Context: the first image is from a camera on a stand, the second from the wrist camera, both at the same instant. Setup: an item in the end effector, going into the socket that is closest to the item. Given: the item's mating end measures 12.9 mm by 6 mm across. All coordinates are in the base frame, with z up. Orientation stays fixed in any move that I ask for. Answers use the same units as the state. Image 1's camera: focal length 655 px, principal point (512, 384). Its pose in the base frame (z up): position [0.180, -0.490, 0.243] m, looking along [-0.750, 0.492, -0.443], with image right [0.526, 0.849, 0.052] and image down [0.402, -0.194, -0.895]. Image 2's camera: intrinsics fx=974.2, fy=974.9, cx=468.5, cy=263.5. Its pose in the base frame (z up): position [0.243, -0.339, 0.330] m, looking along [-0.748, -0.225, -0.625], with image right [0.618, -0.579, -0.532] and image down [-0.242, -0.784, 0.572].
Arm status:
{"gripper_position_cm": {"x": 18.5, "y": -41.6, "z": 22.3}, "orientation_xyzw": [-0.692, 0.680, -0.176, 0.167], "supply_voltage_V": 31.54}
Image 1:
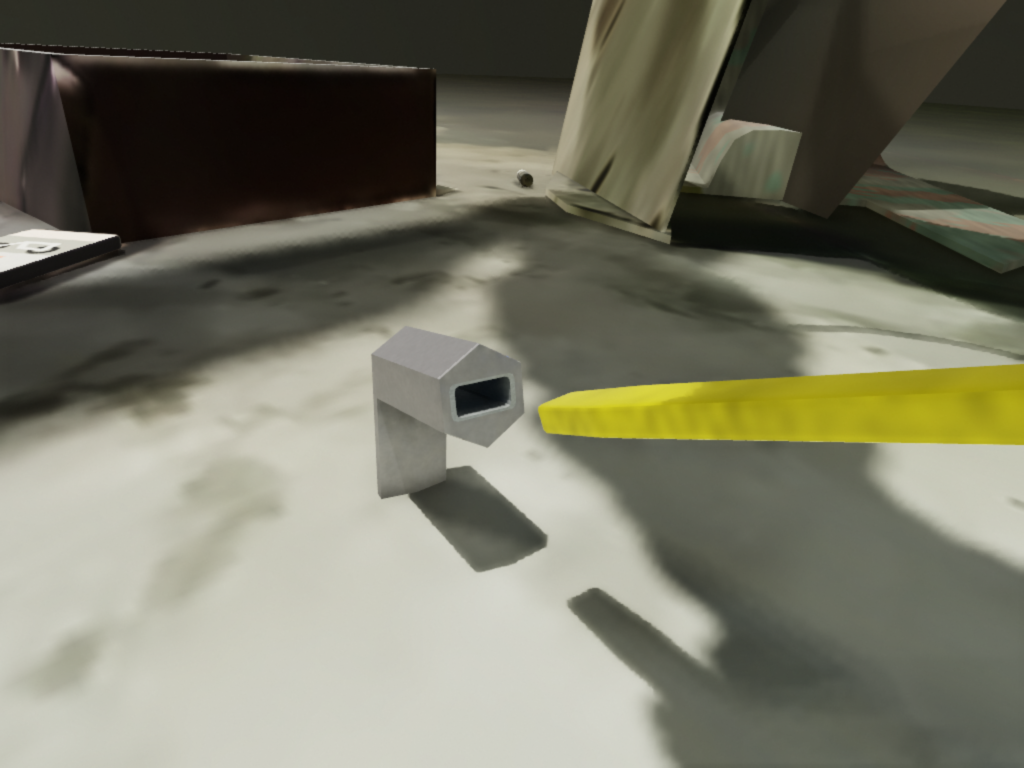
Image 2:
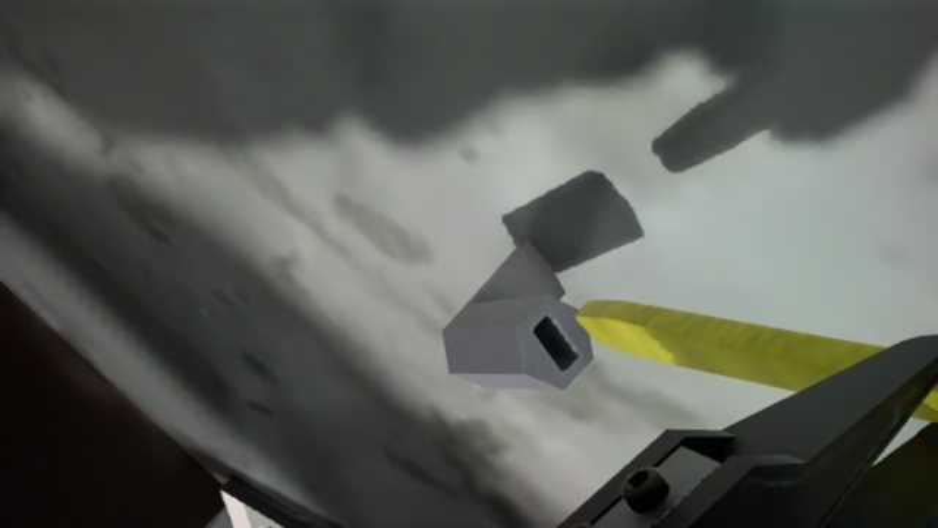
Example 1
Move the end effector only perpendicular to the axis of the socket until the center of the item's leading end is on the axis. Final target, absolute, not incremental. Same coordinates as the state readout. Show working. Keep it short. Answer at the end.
Now at {"x": 18.5, "y": -41.6, "z": 22.3}
Move by {"x": 0.0, "y": -0.5, "z": 0.0}
x: 18.5 + 0.0 = 18.5
y: -41.6 - 0.5 = -42.1
z: 22.3 + 0.0 = 22.3
So: {"x": 18.5, "y": -42.1, "z": 22.3}
